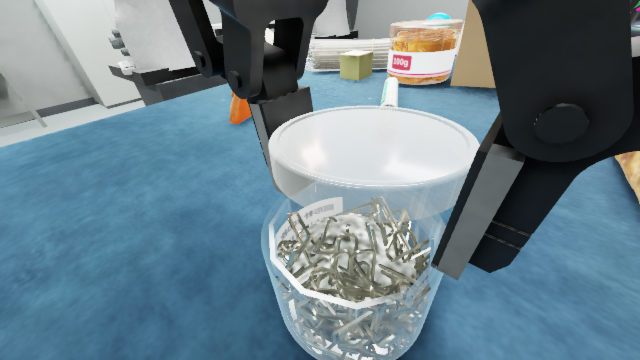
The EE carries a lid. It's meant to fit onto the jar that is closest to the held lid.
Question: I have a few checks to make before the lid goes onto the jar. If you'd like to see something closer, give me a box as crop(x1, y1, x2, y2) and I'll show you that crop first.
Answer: crop(160, 0, 520, 360)
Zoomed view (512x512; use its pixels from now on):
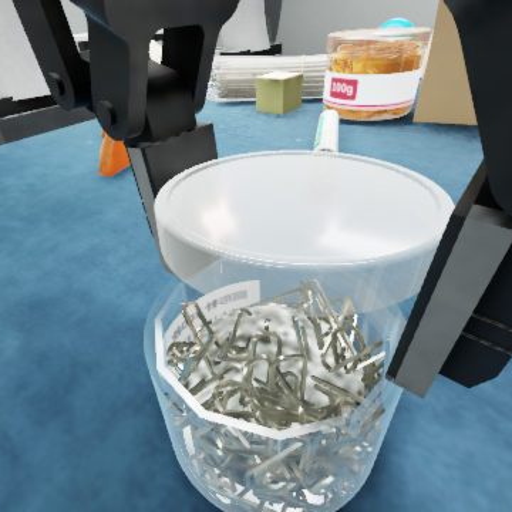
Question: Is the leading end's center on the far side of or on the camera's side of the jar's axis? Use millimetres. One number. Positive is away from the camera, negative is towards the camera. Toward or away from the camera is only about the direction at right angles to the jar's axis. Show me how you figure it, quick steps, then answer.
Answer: Leading end at [292, 227], jar at [271, 318]
Gap along the axis ≈ 14.9 mm
Pushed straight on, it lands at [290, 280]
Its miss has a component of 39.3 px away from the camera
Scale that way ≈ 2.98 px/mm
Offset = 39.3 / 2.98 = 13.2 mm
=> 13.2
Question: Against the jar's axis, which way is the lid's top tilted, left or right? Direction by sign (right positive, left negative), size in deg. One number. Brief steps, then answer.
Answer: Leading end at [292, 227]
10 mm back along its center line: [295, 183]
If it were straight, that would be at [294, 184]
The difference has a component of 0.7 px right
At about 5.05 px/mm, that's 0.7 / 5.05 = 0.1 mm
Its top leans asin(0.1 / 10) = 1° that way, so its leading end points left
=> 1
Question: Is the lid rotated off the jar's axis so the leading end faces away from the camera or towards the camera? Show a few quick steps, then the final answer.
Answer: If it were straight, the lid would be seen about 59° from end-on
It's seen about 63° from end-on
Its top leans 63 - 59 = 4° away from the camera, so its leading end points towards the camera
=> Towards
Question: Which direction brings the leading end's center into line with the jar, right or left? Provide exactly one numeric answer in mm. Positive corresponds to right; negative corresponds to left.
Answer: -3.9
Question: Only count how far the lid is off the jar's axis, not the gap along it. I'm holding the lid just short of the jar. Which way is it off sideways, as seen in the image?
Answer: Right.
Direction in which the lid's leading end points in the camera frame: [0.04, 0.84, 0.53]
